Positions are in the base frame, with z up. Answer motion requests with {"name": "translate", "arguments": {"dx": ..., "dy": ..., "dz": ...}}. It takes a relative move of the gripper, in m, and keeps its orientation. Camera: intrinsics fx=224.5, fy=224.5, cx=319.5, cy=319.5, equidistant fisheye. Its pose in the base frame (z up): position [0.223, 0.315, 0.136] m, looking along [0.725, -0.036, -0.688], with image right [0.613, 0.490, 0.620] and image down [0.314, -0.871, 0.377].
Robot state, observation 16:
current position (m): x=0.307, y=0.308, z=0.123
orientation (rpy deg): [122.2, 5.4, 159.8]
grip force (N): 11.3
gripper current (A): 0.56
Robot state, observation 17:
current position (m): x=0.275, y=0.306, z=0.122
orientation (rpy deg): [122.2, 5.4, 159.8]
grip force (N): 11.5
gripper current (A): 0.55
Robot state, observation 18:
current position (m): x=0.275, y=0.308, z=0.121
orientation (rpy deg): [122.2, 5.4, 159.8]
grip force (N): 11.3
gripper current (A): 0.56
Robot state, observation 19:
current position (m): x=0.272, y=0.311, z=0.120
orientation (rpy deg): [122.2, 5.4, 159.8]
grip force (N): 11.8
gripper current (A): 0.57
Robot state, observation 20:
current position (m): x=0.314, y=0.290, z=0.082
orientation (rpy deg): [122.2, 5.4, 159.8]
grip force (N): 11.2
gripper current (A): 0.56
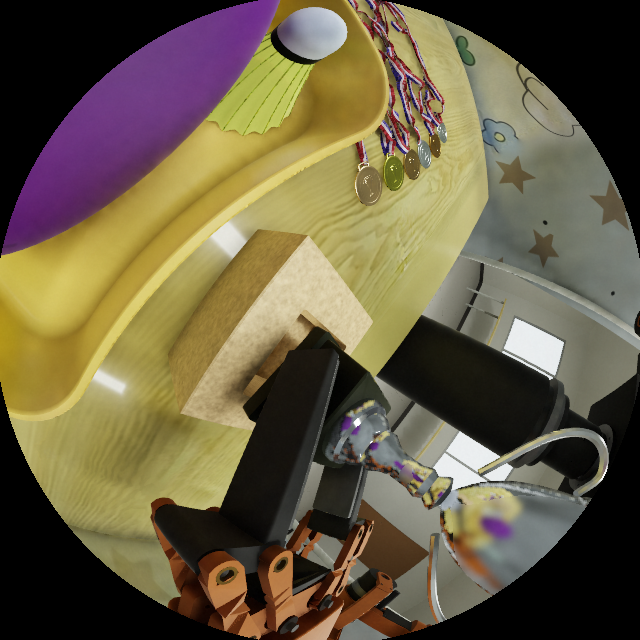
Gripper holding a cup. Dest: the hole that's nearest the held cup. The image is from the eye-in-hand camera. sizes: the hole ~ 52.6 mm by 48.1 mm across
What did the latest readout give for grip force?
11.2 N
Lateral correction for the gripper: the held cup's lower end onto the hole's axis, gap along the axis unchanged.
{"name": "translate", "arguments": {"dx": 0.003, "dy": 0.006, "dz": 0.000}}
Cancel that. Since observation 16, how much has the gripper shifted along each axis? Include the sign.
x=0.007, y=-0.018, z=-0.041
